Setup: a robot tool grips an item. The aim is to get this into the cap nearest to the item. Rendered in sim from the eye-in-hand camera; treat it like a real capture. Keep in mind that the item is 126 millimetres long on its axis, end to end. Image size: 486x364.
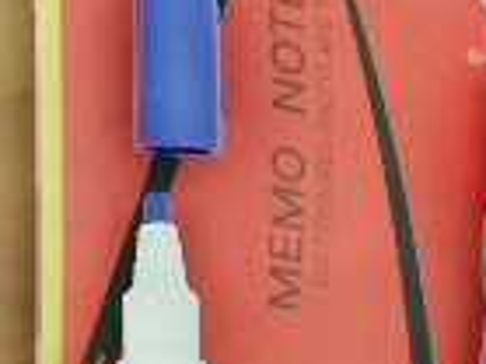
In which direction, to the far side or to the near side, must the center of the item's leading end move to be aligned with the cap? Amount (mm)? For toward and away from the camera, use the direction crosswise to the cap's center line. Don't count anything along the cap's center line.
Unclear from this view: probably between 1.0 mm to the far side and 19.0 mm to the far side. A closer look or another angle would help.
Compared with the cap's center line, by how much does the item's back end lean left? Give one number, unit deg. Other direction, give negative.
-3.0
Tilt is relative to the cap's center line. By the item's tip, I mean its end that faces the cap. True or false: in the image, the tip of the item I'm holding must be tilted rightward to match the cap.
True
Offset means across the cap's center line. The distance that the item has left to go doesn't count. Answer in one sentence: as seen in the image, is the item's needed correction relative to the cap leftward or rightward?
Its needed correction is rightward.
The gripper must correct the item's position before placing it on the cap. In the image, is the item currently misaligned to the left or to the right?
To the left
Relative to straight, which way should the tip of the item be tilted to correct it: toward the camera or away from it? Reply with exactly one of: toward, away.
toward
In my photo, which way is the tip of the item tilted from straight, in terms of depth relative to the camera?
Away from the camera
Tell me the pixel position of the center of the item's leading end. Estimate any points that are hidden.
(156, 194)
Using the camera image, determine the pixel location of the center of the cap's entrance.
(177, 150)
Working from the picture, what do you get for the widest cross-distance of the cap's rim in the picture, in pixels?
70 px
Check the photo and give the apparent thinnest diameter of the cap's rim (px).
10 px
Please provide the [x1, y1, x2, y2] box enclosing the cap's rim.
[143, 145, 212, 155]
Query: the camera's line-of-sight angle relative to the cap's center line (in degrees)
81.7°
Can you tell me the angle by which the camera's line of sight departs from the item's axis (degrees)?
70.7°
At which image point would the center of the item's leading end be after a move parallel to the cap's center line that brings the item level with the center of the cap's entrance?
(156, 142)
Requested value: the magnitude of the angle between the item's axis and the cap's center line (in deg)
14.4°
